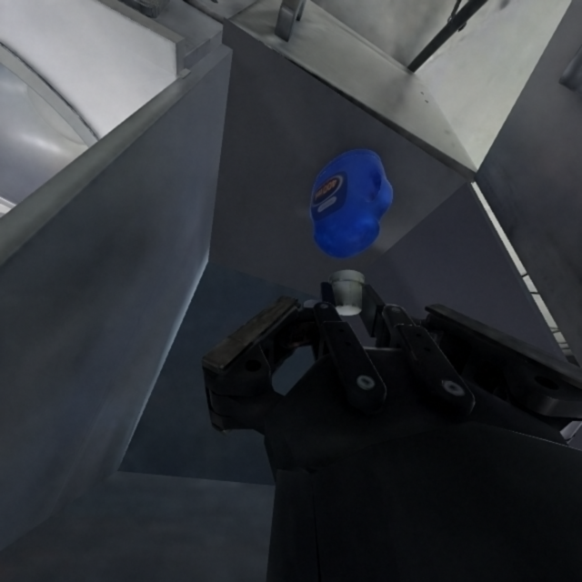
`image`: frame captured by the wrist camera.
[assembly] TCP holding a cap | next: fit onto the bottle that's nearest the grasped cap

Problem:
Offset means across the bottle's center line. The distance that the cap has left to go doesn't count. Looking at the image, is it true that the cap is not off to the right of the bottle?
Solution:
Yes
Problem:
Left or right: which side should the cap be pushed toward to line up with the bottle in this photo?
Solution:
right
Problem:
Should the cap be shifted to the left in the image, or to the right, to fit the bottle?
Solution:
It should be shifted to the right.
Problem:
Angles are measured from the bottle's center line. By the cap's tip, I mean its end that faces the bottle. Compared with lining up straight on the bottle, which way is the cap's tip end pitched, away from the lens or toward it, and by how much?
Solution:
Toward the lens, 8°
